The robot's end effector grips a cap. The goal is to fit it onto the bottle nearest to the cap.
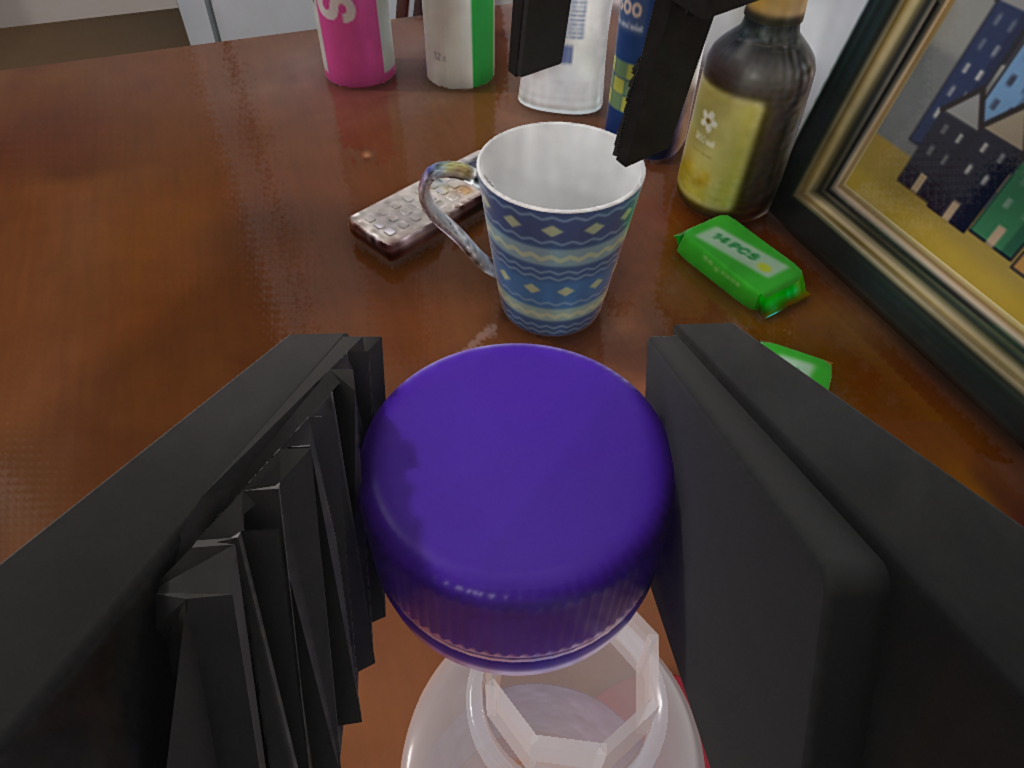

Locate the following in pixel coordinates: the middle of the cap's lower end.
(516, 539)
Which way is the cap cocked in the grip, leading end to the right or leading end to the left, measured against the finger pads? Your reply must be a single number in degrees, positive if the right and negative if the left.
-1
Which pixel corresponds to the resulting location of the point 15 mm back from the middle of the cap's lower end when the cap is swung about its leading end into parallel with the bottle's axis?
(518, 458)
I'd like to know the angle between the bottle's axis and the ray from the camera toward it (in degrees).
22°
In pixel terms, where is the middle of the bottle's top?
(574, 658)
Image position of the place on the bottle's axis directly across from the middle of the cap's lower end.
(595, 558)
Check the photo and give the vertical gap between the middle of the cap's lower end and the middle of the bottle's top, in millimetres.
28 mm
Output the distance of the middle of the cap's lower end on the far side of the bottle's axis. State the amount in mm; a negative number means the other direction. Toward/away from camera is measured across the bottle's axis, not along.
1
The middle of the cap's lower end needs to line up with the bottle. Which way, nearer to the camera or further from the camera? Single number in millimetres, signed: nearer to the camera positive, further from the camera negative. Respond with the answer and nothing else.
1
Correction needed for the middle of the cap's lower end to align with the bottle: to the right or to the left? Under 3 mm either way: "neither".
right
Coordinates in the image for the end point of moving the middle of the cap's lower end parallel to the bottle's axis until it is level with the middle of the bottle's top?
(512, 641)
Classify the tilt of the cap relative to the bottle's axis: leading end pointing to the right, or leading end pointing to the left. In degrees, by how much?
right, 1°
